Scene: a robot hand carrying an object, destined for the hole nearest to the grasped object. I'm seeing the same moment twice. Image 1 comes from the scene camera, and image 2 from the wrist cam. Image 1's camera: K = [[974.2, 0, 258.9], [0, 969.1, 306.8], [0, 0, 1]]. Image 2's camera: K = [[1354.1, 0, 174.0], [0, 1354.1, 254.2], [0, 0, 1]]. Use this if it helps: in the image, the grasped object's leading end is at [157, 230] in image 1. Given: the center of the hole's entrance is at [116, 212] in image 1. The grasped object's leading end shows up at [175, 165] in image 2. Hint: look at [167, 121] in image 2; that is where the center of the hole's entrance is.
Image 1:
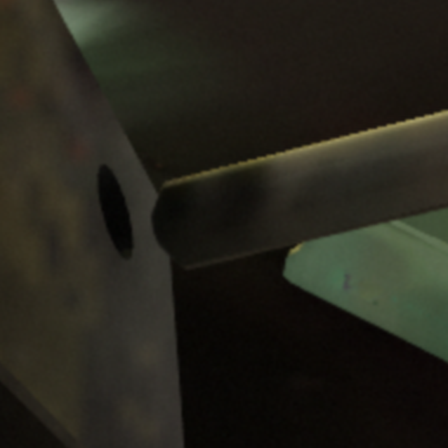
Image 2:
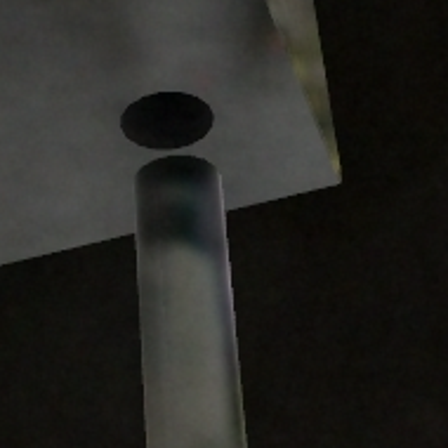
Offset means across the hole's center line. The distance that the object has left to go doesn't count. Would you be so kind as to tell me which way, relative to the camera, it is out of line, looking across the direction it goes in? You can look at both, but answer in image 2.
Away from the camera
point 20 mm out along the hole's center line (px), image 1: [312, 163]
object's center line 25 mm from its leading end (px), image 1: [400, 171]
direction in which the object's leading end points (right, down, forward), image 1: [-0.96, 0.22, 0.15]
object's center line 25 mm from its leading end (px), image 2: [191, 377]
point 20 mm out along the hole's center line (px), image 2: [179, 286]
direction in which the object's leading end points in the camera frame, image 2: [-0.06, -0.84, 0.54]
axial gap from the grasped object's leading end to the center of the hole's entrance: 3.1 mm
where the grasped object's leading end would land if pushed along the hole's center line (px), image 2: [173, 142]
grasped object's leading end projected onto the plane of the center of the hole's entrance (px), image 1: [129, 237]
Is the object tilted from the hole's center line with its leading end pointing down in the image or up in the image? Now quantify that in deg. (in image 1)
0°
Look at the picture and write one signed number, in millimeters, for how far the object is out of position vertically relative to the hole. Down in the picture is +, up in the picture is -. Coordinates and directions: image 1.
+2.8 mm
